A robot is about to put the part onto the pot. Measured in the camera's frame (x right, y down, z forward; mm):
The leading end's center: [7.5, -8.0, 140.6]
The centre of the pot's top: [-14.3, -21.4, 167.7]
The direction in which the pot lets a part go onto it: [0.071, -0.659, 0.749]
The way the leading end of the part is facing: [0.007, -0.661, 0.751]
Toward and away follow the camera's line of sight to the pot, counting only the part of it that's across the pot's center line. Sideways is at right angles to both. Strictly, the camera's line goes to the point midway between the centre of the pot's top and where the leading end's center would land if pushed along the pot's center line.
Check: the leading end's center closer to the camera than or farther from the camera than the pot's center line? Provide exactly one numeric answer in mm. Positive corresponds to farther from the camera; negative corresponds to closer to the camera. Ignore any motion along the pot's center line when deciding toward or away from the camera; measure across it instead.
-10.9
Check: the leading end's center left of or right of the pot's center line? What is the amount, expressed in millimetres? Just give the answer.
right, 22.6 mm
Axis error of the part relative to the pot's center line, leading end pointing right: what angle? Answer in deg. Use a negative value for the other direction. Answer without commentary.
-4
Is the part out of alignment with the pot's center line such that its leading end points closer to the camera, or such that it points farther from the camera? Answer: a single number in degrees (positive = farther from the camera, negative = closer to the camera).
0
